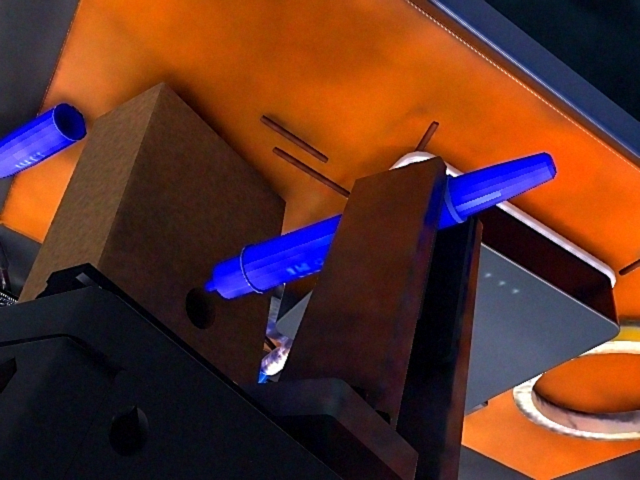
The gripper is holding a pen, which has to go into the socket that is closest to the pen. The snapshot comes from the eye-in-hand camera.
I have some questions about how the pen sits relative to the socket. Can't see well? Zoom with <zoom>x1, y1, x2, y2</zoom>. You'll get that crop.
<zoom>130, 200, 330, 400</zoom>
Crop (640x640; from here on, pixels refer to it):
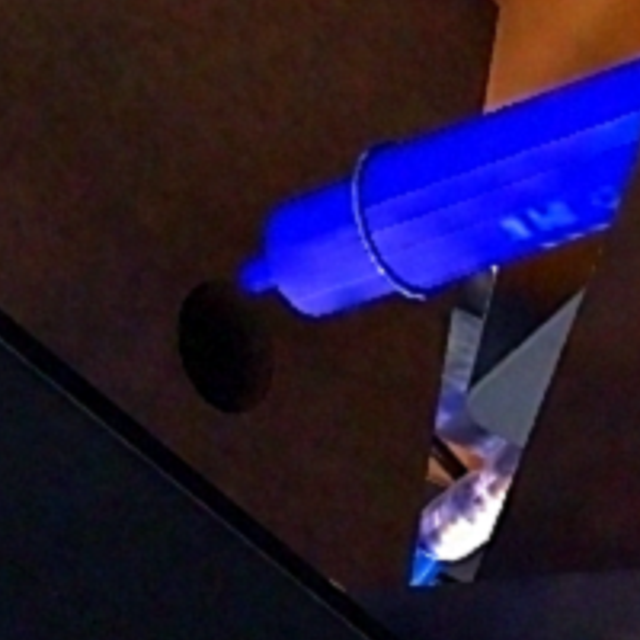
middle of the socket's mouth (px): (227, 346)
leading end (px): (243, 280)
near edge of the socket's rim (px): (181, 361)
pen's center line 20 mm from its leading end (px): (401, 225)
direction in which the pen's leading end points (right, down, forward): [-0.83, 0.30, 0.47]
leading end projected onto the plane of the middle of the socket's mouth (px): (189, 297)
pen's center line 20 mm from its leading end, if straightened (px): (401, 230)

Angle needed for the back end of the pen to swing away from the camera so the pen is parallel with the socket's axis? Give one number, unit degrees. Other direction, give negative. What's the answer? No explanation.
-1.0

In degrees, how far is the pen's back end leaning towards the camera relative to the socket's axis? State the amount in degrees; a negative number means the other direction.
-1.0

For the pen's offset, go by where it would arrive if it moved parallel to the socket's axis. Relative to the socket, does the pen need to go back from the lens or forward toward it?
Back from the lens, 3 mm.

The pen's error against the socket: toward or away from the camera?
Toward

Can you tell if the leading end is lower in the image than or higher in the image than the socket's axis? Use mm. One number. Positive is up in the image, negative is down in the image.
6

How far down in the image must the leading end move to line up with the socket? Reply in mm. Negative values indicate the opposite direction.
6
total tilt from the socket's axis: 1.6 deg
